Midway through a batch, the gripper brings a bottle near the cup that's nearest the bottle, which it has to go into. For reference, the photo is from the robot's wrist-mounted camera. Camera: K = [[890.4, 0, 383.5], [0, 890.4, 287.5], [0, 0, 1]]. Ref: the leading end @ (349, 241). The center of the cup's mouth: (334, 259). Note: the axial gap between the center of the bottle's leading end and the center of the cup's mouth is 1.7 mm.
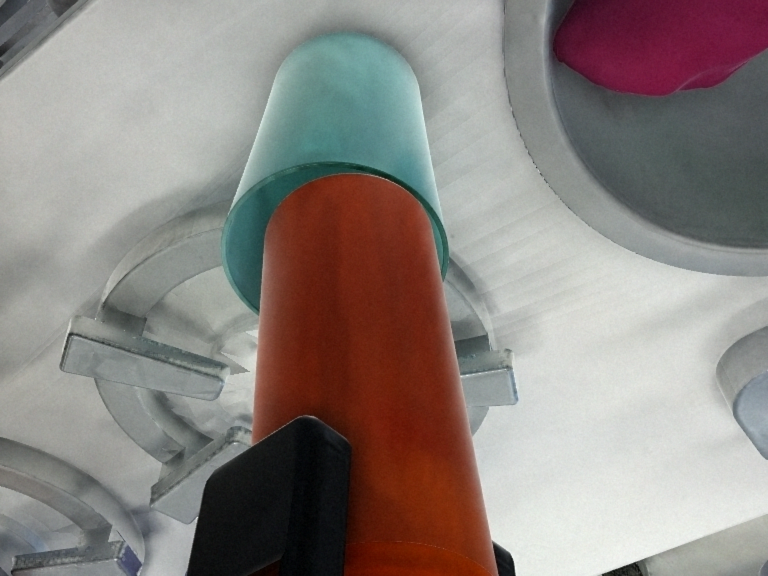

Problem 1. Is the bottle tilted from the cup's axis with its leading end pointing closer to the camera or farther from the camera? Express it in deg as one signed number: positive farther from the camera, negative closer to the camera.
1

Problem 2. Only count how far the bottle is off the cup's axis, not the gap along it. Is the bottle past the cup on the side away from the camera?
No

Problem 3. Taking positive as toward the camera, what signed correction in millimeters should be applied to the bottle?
-6 mm

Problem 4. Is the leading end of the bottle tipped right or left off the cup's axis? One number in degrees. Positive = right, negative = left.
-4

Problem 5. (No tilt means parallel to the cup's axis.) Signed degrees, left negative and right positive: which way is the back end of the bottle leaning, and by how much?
+4°

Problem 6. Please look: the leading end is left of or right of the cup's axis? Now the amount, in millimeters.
right, 3 mm

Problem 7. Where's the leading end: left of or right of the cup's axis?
right
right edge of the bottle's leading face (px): (432, 243)
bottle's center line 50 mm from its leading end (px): (360, 431)
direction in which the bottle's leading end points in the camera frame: [-0.07, -0.64, 0.76]
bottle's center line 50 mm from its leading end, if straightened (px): (337, 433)
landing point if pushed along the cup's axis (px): (349, 235)
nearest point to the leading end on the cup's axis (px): (334, 264)
